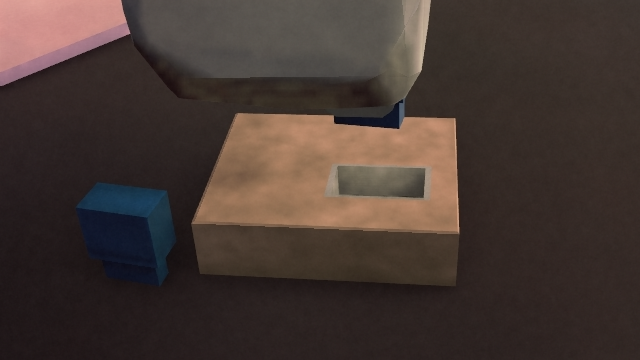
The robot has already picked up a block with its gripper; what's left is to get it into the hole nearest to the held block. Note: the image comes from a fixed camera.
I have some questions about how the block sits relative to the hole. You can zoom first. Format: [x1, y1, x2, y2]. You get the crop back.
[300, 50, 500, 250]
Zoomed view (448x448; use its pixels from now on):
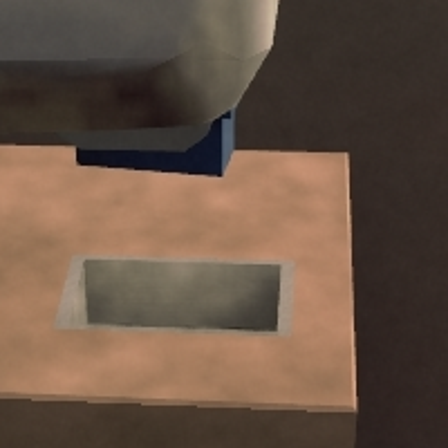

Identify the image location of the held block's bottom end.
(155, 157)

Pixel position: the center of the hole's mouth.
(176, 293)

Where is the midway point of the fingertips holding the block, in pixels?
(147, 77)

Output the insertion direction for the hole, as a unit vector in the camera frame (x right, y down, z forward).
[0.04, 0.82, 0.57]

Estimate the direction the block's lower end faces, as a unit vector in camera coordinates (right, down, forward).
[0.07, 0.82, 0.57]

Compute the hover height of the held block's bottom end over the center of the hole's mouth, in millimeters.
21.1

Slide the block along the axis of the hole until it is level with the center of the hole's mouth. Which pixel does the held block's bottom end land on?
(156, 301)

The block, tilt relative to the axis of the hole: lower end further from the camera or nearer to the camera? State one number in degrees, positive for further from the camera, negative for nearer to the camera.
0

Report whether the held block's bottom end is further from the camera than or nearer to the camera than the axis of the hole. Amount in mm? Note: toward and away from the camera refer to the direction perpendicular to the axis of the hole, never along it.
1.7 mm nearer

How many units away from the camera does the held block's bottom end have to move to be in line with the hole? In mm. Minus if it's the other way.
+1.7

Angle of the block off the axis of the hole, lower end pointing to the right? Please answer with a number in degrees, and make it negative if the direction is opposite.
+1

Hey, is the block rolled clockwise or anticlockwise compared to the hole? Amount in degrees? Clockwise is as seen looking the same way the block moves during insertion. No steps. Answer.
9° clockwise

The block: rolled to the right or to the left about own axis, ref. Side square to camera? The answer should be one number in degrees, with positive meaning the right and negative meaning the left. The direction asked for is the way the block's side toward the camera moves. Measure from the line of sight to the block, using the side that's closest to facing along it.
-14
